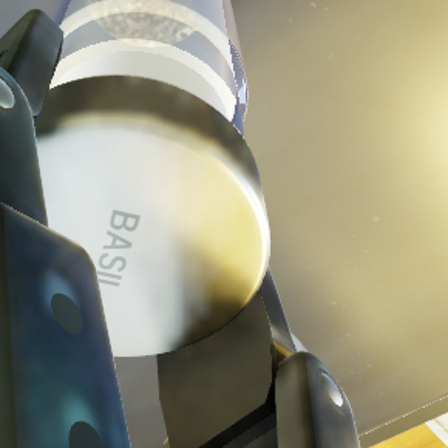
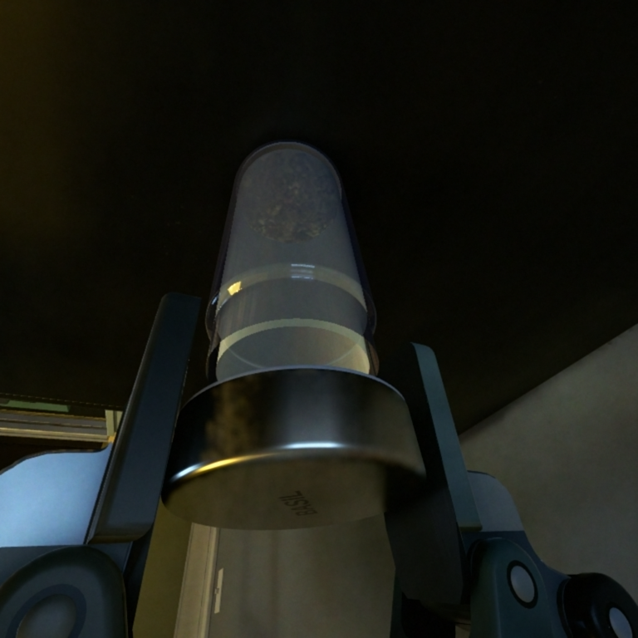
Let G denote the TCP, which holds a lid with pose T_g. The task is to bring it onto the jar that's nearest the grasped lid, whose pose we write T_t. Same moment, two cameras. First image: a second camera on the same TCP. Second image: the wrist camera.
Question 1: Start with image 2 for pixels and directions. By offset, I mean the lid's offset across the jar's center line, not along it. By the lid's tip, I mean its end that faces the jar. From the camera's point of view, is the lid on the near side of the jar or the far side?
The near side.

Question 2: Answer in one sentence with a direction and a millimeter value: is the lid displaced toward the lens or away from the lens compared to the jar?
It is displaced 2 mm toward the lens.
